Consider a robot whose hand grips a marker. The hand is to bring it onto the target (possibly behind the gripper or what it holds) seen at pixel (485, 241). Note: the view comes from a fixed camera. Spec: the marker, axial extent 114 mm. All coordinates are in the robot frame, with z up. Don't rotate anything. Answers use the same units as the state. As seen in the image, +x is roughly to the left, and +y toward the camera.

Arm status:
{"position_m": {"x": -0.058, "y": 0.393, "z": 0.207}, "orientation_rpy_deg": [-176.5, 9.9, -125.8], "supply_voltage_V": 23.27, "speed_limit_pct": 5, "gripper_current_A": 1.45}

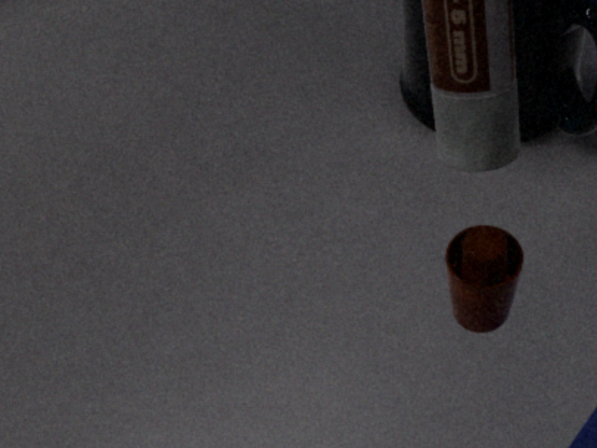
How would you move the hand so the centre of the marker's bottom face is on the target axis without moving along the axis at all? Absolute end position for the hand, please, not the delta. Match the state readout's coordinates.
{"x": -0.061, "y": 0.402, "z": 0.207}

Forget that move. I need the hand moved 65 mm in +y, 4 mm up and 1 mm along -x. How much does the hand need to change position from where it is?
{"x": -0.001, "y": 0.065, "z": 0.004}

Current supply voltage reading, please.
23.27 V
